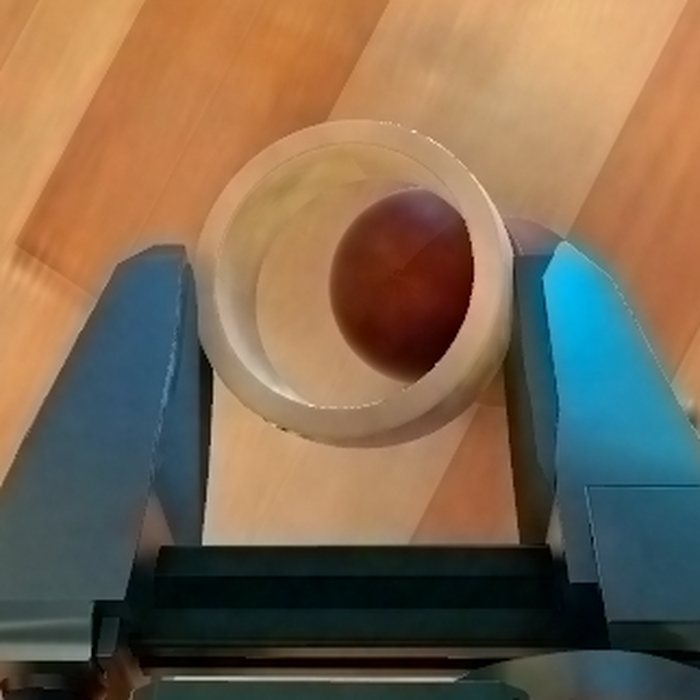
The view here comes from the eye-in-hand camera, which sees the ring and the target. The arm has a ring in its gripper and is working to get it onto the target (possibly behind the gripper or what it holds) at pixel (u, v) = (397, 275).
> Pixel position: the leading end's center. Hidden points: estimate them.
x=370, y=294
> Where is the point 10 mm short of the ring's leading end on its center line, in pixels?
x=351, y=279
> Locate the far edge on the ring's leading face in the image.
x=241, y=255
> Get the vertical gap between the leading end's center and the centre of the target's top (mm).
3.8
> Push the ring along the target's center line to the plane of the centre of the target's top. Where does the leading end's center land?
x=378, y=297
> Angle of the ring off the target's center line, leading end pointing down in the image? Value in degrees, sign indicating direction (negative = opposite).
7.7
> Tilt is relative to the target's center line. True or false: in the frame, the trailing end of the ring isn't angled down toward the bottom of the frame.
True
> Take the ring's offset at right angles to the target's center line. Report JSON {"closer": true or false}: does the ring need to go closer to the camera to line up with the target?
{"closer": true}
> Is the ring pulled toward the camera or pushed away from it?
pushed
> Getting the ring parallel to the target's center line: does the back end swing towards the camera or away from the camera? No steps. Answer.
away
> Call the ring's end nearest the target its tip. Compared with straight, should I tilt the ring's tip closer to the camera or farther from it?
Closer to the camera.
